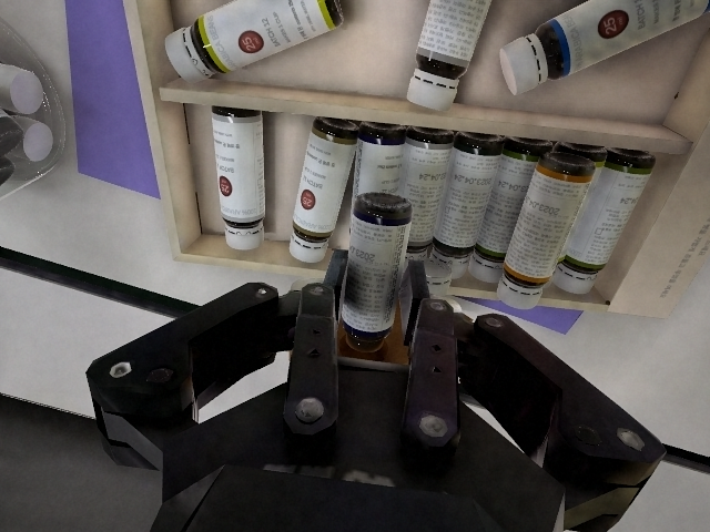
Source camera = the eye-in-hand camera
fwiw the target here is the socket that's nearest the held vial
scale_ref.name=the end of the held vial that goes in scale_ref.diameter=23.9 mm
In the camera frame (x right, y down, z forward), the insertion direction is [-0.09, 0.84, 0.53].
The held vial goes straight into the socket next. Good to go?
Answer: Not yet. Swing the held vial's tail end 5° toward the viewer, pivoting on its leading end. Move the held vial 3.7 mm away from the viewer. Then slide it straight in.
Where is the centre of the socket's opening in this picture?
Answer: [363, 346]
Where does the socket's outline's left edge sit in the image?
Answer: [339, 343]
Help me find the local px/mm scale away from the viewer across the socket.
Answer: 1.4
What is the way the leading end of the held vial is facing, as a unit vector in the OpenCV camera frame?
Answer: [-0.10, 0.89, 0.45]
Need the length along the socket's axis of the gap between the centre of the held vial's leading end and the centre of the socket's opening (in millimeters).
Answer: 7.9
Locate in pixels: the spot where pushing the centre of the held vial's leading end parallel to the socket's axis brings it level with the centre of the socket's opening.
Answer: [362, 352]
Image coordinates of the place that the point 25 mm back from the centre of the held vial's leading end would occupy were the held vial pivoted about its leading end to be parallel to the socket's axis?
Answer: [370, 298]
